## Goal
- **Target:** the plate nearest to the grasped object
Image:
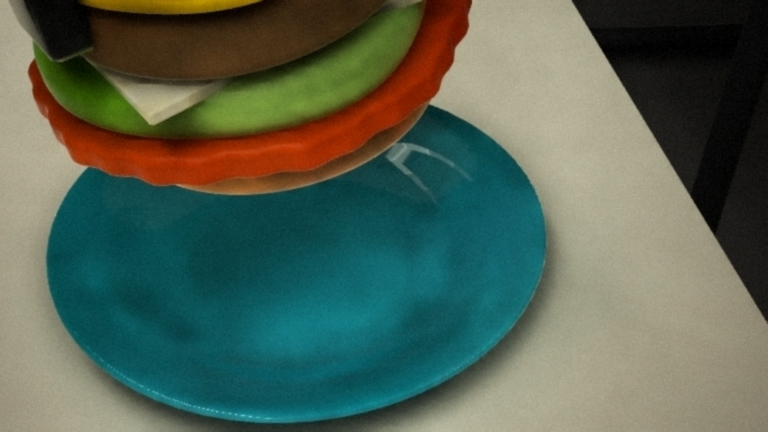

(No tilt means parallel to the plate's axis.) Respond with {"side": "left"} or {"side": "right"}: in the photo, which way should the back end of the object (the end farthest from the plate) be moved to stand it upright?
{"side": "right"}
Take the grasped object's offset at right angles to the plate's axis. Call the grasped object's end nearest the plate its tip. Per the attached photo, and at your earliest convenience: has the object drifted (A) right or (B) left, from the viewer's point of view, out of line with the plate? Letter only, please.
B
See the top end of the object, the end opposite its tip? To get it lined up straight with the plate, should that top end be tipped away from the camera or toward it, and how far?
Away from the camera, 3 degrees.
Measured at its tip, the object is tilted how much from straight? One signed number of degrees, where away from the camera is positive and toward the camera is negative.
+3°
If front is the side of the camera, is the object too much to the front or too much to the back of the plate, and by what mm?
Too much to the front, 0.8 mm.
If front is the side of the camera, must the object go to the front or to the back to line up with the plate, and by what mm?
To the back, 0.8 mm.
